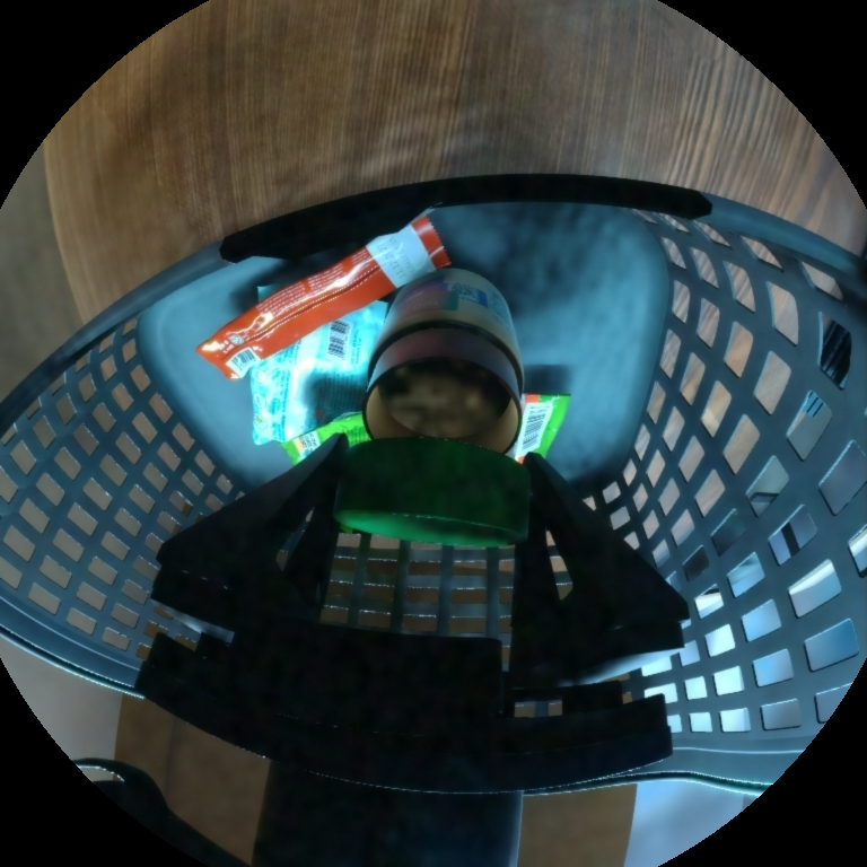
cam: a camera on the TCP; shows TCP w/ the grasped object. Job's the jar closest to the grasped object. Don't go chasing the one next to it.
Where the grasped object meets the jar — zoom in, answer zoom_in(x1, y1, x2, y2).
zoom_in(330, 300, 620, 590)
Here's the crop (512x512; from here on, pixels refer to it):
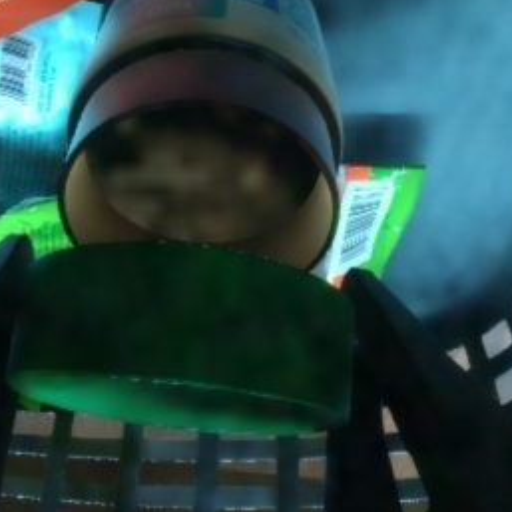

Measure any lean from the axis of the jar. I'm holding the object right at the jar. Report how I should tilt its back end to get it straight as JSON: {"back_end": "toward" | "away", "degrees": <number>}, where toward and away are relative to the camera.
{"back_end": "toward", "degrees": 20}

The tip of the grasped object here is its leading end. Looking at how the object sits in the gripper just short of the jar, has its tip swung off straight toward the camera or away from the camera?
Its tip has swung 20° toward the camera.

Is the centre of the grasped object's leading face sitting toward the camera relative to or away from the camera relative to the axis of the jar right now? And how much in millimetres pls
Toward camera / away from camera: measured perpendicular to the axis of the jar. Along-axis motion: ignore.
Away, 9.0 mm

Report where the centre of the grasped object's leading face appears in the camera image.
[188, 309]

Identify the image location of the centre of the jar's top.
[197, 220]

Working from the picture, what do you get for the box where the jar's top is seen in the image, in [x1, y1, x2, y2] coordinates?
[57, 98, 341, 308]

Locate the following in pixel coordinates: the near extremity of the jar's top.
[208, 99]

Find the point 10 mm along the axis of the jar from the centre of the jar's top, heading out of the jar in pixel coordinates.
[193, 256]

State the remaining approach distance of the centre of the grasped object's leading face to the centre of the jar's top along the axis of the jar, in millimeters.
16.1 mm

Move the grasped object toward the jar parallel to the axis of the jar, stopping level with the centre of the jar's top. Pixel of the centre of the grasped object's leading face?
[193, 250]

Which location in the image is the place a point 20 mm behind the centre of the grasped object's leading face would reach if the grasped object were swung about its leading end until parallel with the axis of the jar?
[179, 396]
